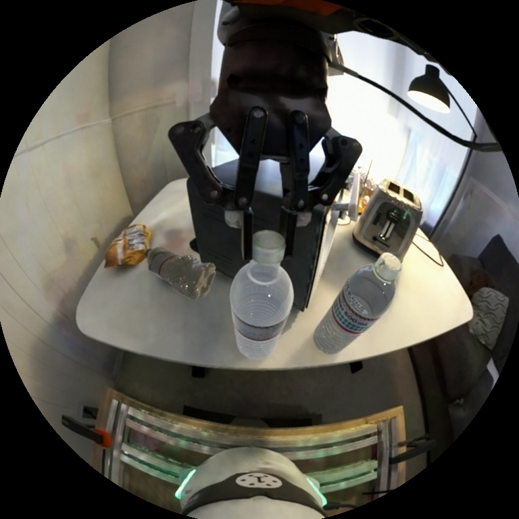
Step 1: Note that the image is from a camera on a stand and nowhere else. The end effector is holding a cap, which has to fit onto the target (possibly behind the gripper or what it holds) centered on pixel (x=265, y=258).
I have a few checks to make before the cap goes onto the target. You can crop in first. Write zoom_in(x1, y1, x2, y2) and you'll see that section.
zoom_in(210, 210, 310, 310)
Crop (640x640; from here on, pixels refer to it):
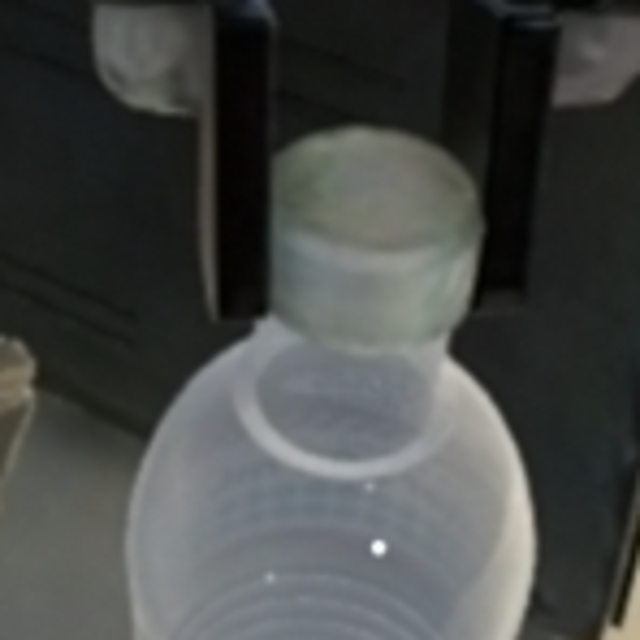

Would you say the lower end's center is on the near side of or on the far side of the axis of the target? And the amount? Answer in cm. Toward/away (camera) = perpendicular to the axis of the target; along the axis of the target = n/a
far side, 0.38 cm

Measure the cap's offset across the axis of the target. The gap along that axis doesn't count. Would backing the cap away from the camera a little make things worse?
Yes

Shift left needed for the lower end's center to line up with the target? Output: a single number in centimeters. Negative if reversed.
0.07
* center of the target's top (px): (353, 311)
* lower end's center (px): (363, 276)
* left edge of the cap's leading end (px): (254, 264)
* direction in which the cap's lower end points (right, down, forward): [-0.06, 0.72, 0.69]
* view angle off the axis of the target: 45.9 degrees
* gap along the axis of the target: 0.26 cm
